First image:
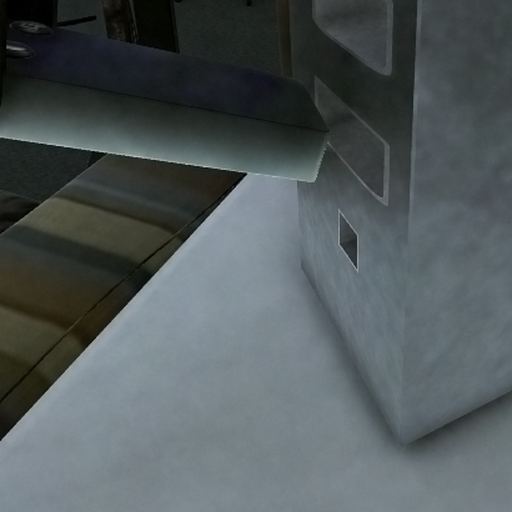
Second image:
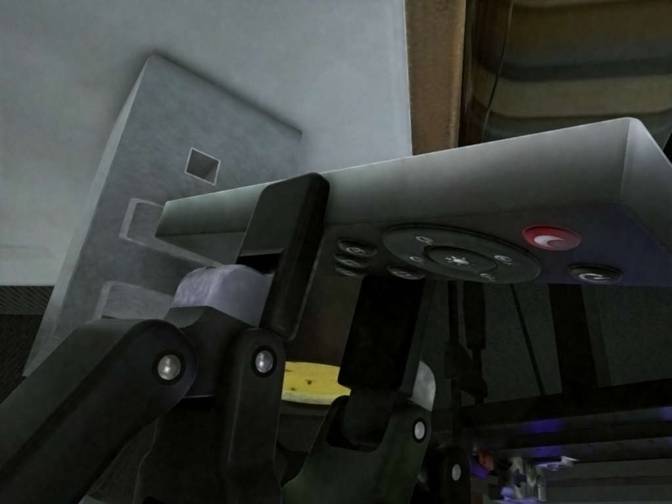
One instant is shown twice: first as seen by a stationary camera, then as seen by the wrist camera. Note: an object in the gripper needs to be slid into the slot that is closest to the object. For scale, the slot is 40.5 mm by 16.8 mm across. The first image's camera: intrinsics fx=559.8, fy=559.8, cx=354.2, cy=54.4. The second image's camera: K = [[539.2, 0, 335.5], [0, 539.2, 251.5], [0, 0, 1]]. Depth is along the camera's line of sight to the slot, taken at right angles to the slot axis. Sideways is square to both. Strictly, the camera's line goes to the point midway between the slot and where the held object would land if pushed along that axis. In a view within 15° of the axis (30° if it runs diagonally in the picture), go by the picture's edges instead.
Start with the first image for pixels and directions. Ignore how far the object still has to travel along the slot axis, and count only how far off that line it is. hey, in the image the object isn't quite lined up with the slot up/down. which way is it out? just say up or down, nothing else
up
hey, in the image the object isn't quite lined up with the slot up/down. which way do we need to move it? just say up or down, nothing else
down
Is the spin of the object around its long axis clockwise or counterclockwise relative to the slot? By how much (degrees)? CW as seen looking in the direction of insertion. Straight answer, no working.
counterclockwise, 2°
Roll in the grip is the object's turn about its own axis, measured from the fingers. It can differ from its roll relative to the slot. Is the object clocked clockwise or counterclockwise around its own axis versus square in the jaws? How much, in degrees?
counterclockwise, 6°
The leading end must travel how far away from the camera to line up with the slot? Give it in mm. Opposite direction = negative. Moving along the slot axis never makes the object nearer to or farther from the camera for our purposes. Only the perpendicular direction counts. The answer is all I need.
-3.2
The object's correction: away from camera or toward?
Toward the camera.
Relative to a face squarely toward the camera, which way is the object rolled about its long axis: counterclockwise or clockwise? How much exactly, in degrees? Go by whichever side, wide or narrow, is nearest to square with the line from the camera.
clockwise, 21°
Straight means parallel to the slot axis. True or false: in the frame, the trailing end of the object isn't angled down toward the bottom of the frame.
True
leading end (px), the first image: (307, 128)
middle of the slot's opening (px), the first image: (347, 136)
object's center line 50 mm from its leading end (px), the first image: (107, 92)
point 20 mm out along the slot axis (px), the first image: (275, 154)
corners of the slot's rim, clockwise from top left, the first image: (317, 80), (384, 144), (383, 204), (318, 131)
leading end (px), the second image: (207, 236)
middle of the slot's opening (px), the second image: (185, 236)
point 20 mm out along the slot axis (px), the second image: (207, 214)
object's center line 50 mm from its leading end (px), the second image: (289, 231)
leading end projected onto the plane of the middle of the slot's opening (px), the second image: (197, 246)
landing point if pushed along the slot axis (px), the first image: (339, 121)
